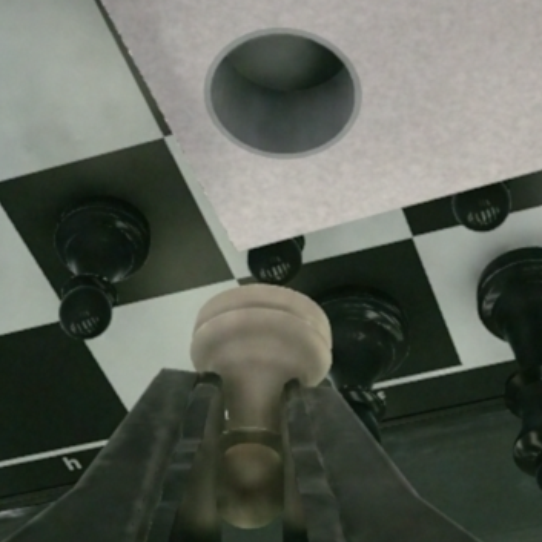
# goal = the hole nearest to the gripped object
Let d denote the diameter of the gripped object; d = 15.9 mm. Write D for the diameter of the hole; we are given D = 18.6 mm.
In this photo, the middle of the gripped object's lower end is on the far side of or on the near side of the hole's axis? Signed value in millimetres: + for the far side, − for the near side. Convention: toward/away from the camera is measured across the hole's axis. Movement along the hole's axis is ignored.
9.9
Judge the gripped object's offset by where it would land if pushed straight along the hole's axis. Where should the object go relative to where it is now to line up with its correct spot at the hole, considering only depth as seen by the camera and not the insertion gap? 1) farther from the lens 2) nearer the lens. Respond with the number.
2
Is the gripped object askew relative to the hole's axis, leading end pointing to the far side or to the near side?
near side
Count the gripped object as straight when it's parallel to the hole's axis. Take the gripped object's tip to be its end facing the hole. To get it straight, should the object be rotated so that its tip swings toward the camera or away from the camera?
Away from the camera
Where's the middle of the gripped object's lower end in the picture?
(263, 324)
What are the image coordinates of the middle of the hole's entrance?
(282, 95)
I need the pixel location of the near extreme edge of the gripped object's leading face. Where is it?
(266, 282)
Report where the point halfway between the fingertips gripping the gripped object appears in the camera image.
(252, 367)
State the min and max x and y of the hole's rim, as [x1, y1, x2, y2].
[210, 33, 355, 154]
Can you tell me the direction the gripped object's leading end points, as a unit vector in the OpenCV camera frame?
[0.05, -0.74, 0.67]
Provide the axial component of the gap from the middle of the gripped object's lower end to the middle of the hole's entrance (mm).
31.9 mm
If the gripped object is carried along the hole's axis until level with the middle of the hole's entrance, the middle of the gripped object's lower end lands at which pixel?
(277, 157)
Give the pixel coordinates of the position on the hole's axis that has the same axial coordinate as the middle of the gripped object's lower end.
(268, 259)
